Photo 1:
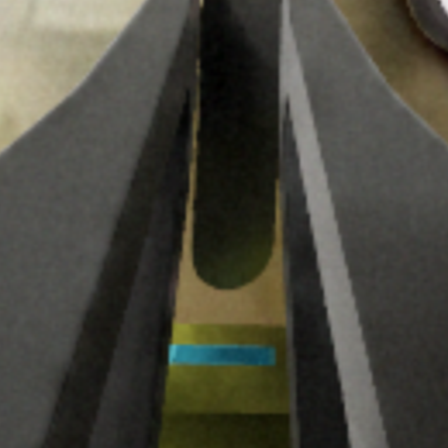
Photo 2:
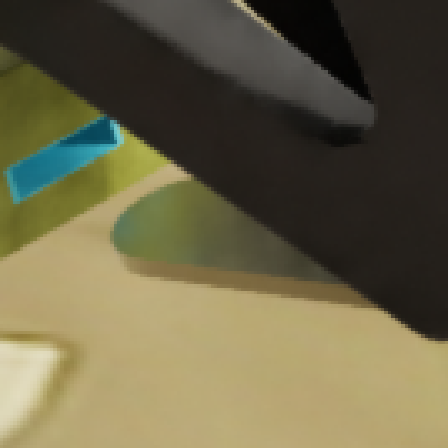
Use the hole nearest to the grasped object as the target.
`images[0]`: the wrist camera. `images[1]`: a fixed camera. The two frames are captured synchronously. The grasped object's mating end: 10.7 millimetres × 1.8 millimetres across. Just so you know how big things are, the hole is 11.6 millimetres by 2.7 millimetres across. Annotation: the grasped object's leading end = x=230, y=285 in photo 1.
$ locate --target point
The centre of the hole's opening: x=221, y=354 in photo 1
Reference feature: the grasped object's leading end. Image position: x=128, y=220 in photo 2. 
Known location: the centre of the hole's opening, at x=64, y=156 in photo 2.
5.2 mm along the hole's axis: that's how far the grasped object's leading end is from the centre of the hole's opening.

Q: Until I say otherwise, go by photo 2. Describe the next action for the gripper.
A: Swing the grasped object's rear end 4° up in the image, pivoting on its leading end. Turn it 14° clockwise, as seen from its rear end. Shift the grasped object 0.0051 m up in the image and 0.0016 m toward the camera. Then slide it straight in.

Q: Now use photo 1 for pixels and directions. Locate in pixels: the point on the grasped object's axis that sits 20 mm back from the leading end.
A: x=237, y=131

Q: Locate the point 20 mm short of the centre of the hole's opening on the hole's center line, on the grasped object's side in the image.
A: x=229, y=201

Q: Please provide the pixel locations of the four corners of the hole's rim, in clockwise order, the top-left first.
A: x=175, y=345, x=269, y=347, x=269, y=364, x=173, y=362

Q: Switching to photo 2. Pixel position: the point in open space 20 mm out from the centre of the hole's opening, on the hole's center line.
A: x=273, y=154

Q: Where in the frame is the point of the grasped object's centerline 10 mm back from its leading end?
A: x=235, y=231

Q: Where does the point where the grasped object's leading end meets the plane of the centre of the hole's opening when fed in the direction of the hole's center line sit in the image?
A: x=78, y=218

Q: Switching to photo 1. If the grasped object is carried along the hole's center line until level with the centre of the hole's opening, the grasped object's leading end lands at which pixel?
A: x=228, y=323
